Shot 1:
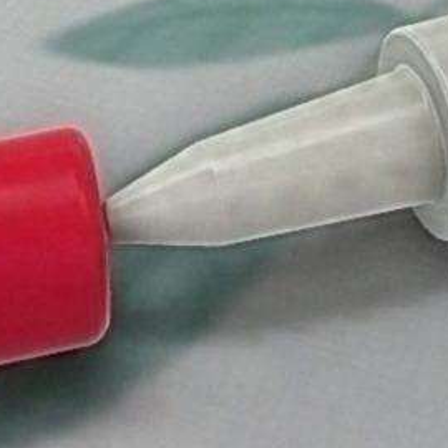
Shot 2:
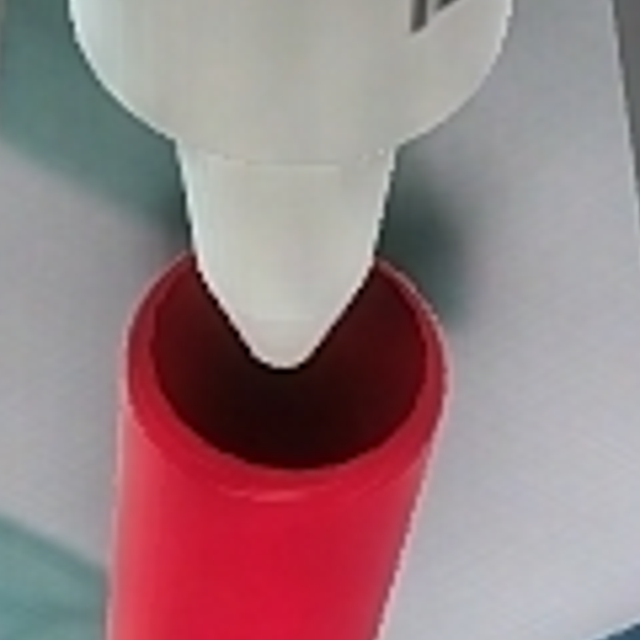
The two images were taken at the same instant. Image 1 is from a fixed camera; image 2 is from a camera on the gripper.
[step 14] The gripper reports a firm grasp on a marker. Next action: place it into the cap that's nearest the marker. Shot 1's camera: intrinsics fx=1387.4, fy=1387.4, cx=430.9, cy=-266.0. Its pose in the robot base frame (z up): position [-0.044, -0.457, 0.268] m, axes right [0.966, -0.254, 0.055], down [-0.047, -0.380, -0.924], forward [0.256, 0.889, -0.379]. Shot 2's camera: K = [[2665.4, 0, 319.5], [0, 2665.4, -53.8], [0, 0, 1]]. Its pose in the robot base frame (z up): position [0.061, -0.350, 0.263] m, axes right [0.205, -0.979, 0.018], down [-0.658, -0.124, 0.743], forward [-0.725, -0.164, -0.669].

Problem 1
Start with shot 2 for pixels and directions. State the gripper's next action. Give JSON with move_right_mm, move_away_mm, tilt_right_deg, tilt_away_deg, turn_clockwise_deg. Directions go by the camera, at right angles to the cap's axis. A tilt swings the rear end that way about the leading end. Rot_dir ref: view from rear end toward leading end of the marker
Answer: {"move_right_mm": 0.4, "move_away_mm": 0.2, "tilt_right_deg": 4, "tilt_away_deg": 2, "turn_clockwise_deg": 0}
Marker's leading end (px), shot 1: (105, 222)
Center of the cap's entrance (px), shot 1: (96, 229)
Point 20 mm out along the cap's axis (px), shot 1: (350, 177)
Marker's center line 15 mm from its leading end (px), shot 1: (292, 169)
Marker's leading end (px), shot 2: (282, 341)
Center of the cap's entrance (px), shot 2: (289, 349)
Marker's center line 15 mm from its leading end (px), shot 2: (286, 155)
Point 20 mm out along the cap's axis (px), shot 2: (334, 86)
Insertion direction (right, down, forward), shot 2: [-0.10, 0.67, 0.74]
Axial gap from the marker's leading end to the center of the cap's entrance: 0.7 mm
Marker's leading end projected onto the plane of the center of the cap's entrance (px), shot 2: (280, 350)
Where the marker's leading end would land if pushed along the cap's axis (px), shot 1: (95, 224)

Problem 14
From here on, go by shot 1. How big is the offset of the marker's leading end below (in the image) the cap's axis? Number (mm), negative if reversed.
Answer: -0.3

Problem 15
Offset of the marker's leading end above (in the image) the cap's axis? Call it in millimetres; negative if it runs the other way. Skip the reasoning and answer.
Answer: 0.3
